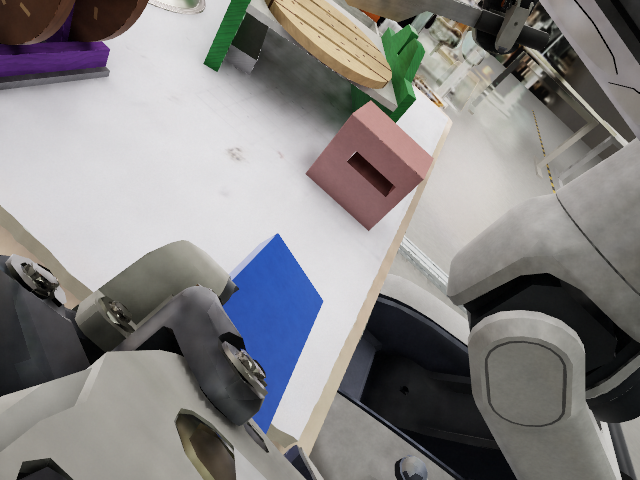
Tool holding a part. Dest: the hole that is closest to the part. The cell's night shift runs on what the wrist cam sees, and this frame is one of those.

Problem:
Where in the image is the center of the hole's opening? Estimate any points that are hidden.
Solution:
[371, 174]

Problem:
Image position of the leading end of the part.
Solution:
[292, 272]

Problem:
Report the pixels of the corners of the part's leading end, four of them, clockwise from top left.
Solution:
[259, 243], [278, 232], [324, 301], [305, 310]

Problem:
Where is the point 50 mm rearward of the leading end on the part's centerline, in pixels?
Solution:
[263, 315]

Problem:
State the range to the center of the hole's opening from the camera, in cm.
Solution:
38.2 cm

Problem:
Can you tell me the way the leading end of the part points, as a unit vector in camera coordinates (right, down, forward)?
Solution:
[0.22, -0.34, 0.92]

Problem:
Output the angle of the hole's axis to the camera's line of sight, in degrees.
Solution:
25 degrees

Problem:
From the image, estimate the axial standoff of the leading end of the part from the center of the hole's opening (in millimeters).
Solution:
172 mm

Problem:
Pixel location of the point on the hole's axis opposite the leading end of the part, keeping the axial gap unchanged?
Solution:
[292, 273]

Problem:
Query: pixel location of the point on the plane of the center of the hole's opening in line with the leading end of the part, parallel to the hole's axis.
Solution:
[370, 173]

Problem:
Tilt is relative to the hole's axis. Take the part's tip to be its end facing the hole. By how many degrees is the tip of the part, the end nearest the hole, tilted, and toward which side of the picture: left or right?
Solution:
9° to the left

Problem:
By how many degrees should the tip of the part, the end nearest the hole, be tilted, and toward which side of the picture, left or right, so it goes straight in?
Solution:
9° to the right

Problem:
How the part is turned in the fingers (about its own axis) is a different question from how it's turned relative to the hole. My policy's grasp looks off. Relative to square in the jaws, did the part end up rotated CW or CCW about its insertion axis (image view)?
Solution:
CW

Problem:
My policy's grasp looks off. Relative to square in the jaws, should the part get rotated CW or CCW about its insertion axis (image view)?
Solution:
CCW

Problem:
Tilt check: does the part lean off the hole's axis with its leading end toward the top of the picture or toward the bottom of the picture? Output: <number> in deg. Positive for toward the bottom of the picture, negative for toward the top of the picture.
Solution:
10

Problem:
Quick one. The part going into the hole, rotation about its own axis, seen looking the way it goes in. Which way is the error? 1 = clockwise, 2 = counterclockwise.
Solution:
1

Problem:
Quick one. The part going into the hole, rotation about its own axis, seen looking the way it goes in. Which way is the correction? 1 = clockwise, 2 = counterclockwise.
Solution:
2

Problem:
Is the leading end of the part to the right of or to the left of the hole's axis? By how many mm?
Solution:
0 mm
